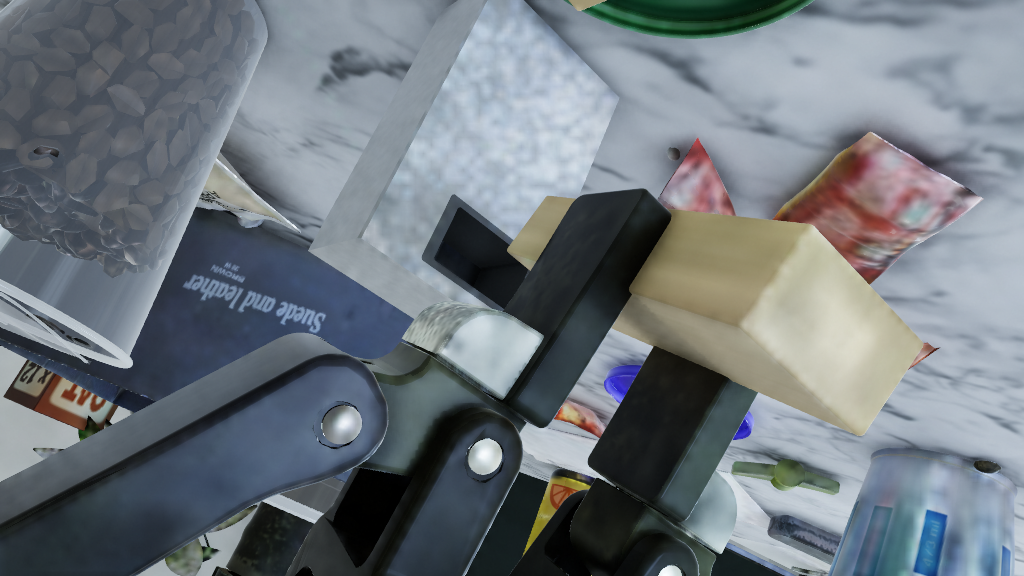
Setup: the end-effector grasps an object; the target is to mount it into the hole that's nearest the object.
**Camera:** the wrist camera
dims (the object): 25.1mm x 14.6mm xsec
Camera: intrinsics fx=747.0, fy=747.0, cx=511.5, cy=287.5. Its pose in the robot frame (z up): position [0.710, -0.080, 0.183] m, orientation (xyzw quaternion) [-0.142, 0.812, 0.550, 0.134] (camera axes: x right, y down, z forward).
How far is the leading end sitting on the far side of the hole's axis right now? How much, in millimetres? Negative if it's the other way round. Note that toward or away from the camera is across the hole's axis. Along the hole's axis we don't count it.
-3.4
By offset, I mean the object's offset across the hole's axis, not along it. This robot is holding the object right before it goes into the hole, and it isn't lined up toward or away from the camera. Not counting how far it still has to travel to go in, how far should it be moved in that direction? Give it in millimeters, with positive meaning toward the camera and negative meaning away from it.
-3.4 mm
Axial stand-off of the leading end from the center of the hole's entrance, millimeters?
34.4 mm
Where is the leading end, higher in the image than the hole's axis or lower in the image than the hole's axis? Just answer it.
lower
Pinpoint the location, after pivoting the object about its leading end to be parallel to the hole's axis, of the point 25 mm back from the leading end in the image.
[659, 245]
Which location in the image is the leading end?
[568, 258]
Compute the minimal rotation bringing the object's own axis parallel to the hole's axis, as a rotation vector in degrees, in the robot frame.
[16, -12, -8]
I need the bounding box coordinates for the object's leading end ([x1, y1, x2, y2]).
[504, 194, 627, 319]
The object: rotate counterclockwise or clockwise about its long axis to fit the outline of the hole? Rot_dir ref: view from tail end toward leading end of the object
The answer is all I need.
counterclockwise
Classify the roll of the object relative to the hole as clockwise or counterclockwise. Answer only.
clockwise
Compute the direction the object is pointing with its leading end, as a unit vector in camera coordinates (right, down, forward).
[-0.35, -0.16, 0.92]
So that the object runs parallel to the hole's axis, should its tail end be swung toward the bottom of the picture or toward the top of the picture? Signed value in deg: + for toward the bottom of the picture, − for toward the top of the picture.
-10
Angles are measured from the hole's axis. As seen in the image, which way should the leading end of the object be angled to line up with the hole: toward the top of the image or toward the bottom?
bottom
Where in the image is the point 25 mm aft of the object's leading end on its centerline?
[626, 275]
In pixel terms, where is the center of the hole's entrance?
[484, 260]
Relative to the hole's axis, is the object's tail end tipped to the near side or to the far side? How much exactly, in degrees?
19° to the near side
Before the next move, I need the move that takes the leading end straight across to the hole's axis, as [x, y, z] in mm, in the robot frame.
[-1.0, 0.7, -3.9]
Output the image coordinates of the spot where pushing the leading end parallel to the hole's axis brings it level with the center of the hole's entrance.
[475, 271]
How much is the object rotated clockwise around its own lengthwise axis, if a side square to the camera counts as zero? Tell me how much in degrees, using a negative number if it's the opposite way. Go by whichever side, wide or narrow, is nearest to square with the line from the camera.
+22
